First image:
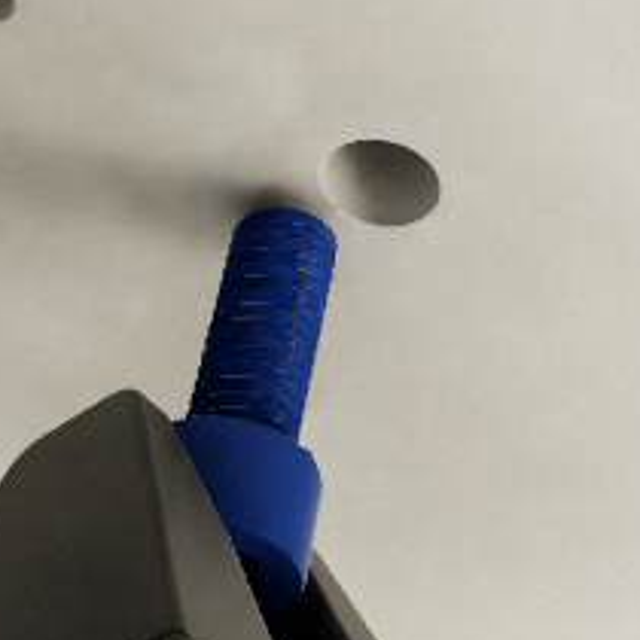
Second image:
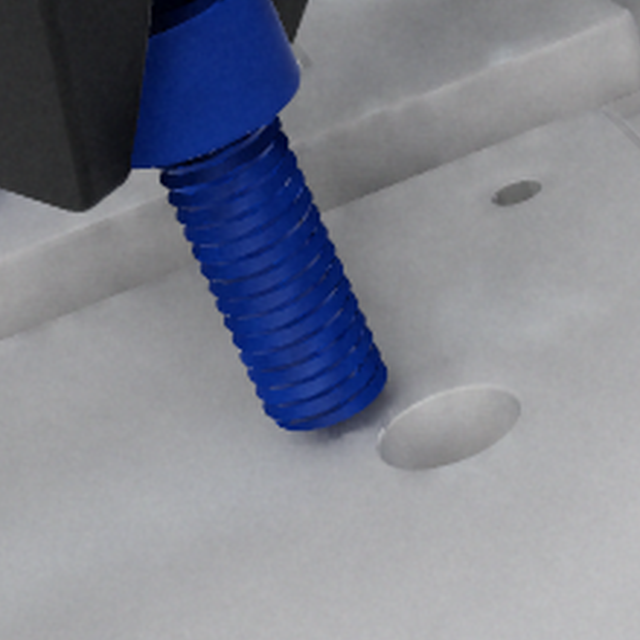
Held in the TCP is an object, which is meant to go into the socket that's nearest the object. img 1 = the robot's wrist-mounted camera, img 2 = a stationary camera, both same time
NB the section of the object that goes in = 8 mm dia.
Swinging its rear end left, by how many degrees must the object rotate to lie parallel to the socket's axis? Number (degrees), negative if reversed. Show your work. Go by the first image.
Leading end at (285, 241)
20 mm back along its center line: (234, 464)
If it were straight, that would be at (231, 455)
The difference has a component of 4.2 px right
At about 14.59 px/mm, that's 4.2 / 14.59 = 0.3 mm
Its rear end leans asin(0.3 / 20) = 1° that way, so its leading end points left
Final answer: +1
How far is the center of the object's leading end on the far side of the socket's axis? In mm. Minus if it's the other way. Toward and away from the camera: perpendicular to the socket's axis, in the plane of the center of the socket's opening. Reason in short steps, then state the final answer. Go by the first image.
The first image: leading end at (285, 241), socket at (379, 184)
The second image: leading end at (328, 394), socket at (448, 425)
Let g be the gap along the axis, d the offset away from the first image's camera, and s the offset to the right in the first image
s ≈ -5.9 mm
In the first image it looks 5.7 mm out along the axis: 0.72 g + 0.69 d + 0.02 s = 5.7
In the second image it looks -6.4 mm across the axis (right is positive): -1.0 d - 0.04 s = -6.4
Solving: g = 1.7 mm, d = 6.6 mm
Final answer: +6.6
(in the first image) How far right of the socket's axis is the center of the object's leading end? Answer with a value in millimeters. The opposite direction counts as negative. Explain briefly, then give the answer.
Leading end at (285, 241), socket at (379, 184)
Gap along the axis ≈ 1.6 mm
Pushed straight in, it lands at (289, 225)
Its miss has a component of 78.1 px left
Scale that way ≈ 13.19 px/mm
Offset = 78.1 / 13.19 = 5.9 mm
Final answer: -5.9
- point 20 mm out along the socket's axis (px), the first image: (335, 397)
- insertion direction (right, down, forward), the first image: [0.16, -0.62, 0.76]
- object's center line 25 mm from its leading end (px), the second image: (174, 47)
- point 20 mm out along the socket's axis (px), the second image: (345, 135)
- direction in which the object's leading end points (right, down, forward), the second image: [0.33, 0.87, 0.38]
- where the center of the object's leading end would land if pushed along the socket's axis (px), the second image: (336, 416)
